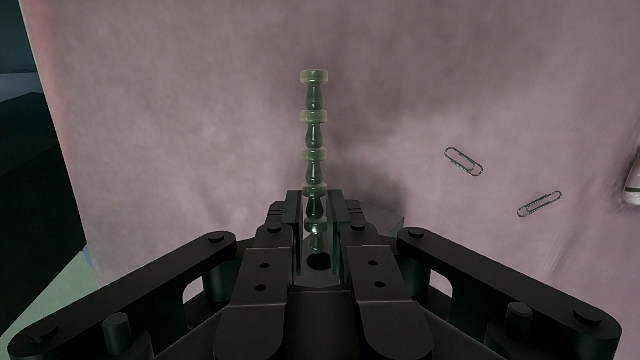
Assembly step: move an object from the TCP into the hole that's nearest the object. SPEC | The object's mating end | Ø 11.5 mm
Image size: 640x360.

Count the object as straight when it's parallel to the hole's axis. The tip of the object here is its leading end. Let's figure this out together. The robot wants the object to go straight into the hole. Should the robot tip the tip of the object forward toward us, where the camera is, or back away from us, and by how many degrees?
Back away from us, 14 degrees.
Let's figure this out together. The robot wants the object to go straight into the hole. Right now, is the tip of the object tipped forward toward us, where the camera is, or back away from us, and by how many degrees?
Forward toward us, 14 degrees.
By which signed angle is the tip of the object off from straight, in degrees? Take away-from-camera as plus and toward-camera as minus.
-14°
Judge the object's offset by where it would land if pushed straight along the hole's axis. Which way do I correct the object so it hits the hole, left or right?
right
